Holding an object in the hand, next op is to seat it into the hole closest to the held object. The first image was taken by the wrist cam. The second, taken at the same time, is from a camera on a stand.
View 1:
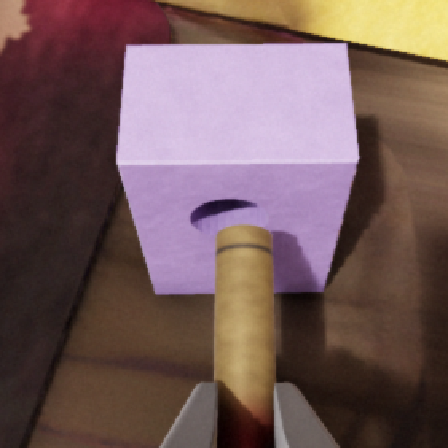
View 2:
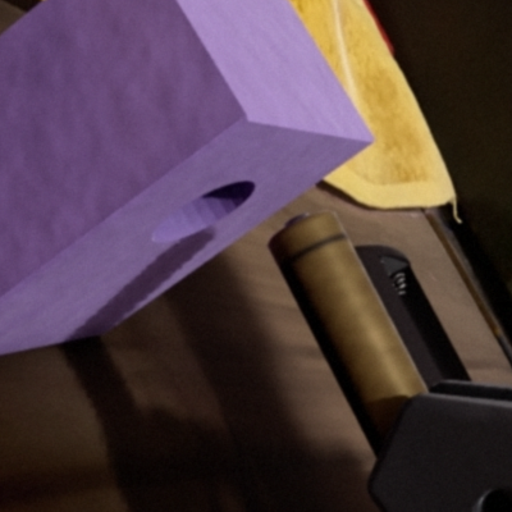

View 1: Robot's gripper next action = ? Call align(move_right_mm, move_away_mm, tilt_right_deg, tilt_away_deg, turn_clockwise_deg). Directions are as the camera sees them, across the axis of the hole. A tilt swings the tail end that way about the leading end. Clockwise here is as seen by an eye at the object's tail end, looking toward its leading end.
align(-2.7, 9.9, 1, -4, 0)
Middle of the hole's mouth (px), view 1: [229, 219]
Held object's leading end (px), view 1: [243, 229]
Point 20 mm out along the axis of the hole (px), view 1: [230, 312]
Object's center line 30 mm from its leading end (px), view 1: [244, 395]
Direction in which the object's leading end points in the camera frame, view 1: [-0.01, -0.91, 0.40]
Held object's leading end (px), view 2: [296, 219]
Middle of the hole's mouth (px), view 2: [204, 212]
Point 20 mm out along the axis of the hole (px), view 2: [278, 334]
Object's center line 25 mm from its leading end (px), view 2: [379, 380]
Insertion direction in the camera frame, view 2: [-0.53, -0.84, 0.09]
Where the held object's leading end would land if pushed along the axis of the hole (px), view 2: [268, 173]
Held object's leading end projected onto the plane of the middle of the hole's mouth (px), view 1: [243, 193]
